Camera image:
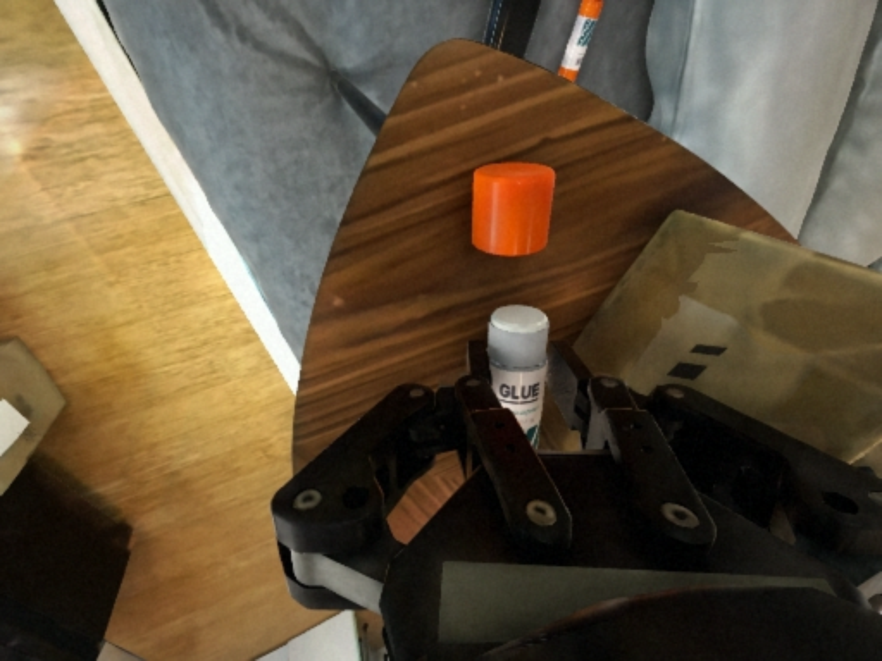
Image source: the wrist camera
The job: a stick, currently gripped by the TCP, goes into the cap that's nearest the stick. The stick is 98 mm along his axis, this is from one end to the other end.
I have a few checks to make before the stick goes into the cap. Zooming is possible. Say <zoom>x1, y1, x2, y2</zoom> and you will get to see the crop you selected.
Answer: <zoom>390, 160, 630, 400</zoom>
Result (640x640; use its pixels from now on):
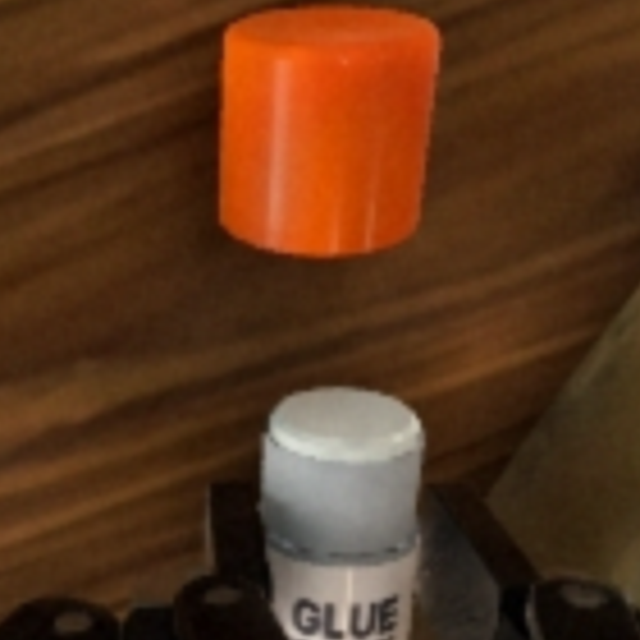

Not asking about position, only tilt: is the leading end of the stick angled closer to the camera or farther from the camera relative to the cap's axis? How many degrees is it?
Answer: Farther, 8 degrees

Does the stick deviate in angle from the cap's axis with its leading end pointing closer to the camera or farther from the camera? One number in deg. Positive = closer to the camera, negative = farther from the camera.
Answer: -8
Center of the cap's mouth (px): [317, 218]
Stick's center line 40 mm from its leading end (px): [329, 629]
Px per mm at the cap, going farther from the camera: 2.6
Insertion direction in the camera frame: [-0.03, -0.84, -0.55]
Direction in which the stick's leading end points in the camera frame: [-0.02, -0.91, -0.42]
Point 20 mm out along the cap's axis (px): [308, 347]

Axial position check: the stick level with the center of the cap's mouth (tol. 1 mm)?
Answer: No
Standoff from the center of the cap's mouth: 30 mm
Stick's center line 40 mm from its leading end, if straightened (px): [326, 608]
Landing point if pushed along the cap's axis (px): [362, 220]
